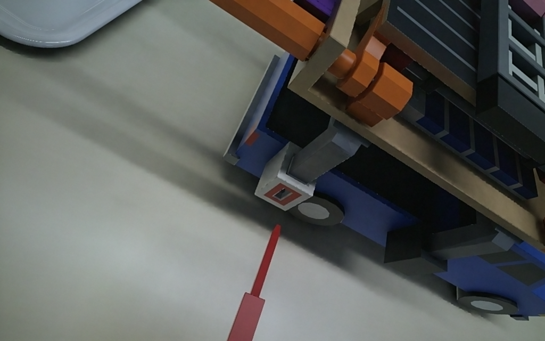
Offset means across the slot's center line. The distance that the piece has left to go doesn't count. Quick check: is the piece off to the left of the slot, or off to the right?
It's off to the right.
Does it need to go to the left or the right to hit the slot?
left
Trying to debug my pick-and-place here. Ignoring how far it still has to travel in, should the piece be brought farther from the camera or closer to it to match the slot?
Farther
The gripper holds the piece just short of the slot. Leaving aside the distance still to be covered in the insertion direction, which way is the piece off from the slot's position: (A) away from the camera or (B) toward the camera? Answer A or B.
B
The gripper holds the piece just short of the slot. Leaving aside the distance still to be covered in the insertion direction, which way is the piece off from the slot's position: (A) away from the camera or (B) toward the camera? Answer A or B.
B
